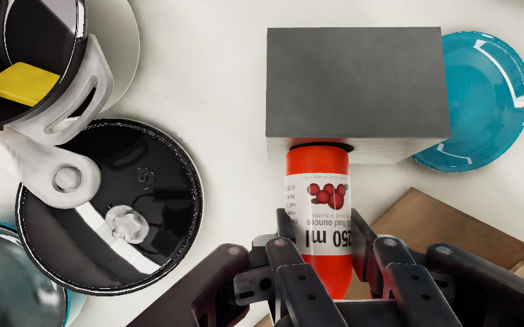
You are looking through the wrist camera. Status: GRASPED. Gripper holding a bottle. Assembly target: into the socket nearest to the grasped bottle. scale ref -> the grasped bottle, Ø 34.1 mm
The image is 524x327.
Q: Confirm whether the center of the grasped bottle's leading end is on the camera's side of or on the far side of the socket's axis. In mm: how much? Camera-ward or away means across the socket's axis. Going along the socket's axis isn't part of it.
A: Hard to tell from this view: probably between 4.0 mm to the camera's side and 6.0 mm to the far side. I'd look again from closer, or from another side.
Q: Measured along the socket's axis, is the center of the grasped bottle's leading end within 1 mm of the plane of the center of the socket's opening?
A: Yes
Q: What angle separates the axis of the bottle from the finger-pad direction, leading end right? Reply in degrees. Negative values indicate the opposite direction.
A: 1
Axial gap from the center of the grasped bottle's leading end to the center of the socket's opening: 0.6 mm
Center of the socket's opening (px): (321, 149)
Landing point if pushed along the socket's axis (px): (316, 150)
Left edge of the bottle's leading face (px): (287, 151)
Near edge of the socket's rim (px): (321, 142)
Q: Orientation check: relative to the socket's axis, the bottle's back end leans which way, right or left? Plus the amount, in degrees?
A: 0°
